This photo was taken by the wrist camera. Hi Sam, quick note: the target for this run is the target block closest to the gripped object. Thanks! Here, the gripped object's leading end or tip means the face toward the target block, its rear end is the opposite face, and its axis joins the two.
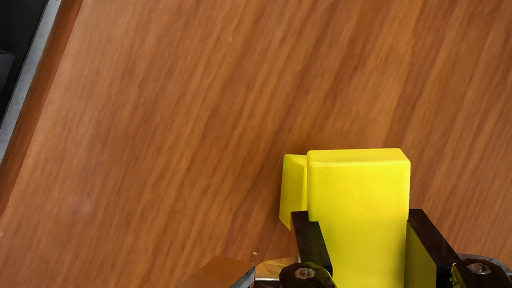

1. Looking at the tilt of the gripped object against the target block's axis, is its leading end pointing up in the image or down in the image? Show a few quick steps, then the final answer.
Leading end at [351, 239]
10 mm back along its center line: [357, 253]
If it were straight, that would be at [364, 250]
The difference has a component of 3.2 px down in the image
At about 3.19 px/mm, that's 3.2 / 3.19 = 1.0 mm
Its rear end leans asin(1.0 / 10) = 6° that way, so its leading end points up in the image
=> up

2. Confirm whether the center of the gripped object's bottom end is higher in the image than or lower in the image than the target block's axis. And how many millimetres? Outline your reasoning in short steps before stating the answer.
Leading end at [351, 239], target block at [336, 205]
Gap along the axis ≈ 35.7 mm
Pushed straight on, it lands at [316, 210]
Its miss has a component of 4.5 px down in the image
Scale that way ≈ 2.54 px/mm
Offset = 4.5 / 2.54 = 1.8 mm
=> lower, 1.8 mm

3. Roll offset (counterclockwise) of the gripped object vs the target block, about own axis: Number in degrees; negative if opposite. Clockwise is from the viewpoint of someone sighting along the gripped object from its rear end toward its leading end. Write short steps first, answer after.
Across its leading end, its midline runs from [306, 241] to [397, 238]
Matched to the target block, that would run from [307, 235] to [396, 244]
So it's rolled about 8° counterclockwise
=> 8

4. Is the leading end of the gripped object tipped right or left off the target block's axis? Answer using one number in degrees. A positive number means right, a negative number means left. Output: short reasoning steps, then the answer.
Leading end at [351, 239]
10 mm back along its center line: [357, 253]
If it were straight, that would be at [364, 250]
The difference has a component of 6.4 px left
At about 3.12 px/mm, that's 6.4 / 3.12 = 2.1 mm
Its rear end leans asin(2.1 / 10) = 12° that way, so its leading end points right
=> 12

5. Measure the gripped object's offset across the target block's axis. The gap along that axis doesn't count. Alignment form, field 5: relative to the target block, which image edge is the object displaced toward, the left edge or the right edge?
Left edge

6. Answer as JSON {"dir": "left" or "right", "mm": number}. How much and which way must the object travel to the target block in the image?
{"dir": "right", "mm": 8.2}
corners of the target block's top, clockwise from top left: [304, 165], [376, 169], [367, 243], [296, 241]
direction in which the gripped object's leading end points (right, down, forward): [-0.01, -0.24, 0.97]
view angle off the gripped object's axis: 26°
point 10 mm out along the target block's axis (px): [346, 212]
